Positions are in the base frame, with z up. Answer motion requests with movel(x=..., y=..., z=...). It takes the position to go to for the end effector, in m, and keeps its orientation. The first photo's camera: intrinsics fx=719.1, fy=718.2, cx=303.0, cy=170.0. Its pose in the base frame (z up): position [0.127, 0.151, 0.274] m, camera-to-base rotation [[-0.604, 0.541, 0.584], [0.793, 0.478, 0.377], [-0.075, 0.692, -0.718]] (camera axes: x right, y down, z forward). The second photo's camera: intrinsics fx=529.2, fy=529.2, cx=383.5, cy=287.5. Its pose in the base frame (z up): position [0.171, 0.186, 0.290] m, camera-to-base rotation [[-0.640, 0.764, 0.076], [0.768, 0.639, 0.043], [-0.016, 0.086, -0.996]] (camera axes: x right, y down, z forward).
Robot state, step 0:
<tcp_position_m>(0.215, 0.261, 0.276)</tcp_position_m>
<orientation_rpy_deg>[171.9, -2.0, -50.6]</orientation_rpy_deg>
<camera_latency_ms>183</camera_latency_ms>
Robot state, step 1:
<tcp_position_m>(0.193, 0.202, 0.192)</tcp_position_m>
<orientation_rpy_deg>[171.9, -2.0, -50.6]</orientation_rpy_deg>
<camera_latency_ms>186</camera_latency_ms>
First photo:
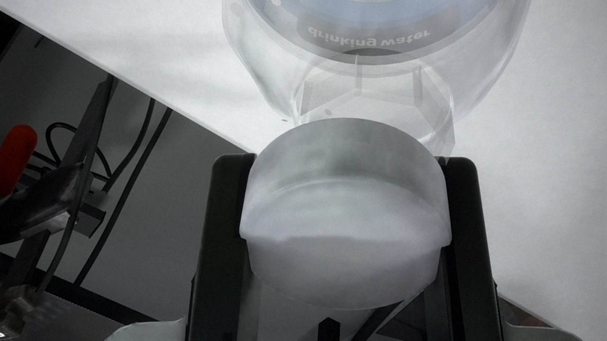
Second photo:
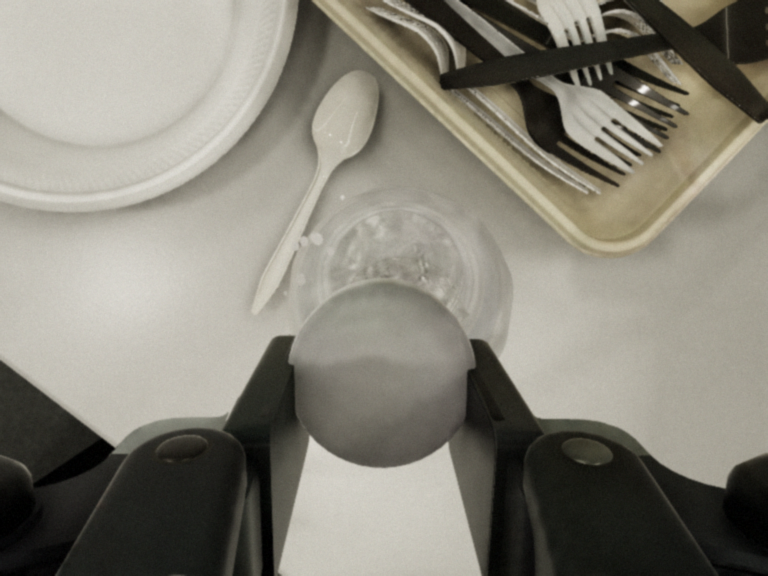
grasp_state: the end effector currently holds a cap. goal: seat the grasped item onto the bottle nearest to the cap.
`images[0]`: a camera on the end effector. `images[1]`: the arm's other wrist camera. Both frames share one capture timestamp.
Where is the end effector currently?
(0.193, 0.202, 0.192)
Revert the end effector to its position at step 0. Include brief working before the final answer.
Now at (0.193, 0.202, 0.192)
Move by (0.022, 0.059, 0.084)
x: 0.193 + 0.022 = 0.215
y: 0.202 + 0.059 = 0.261
z: 0.192 + 0.084 = 0.276
Answer: movel(x=0.215, y=0.261, z=0.276)
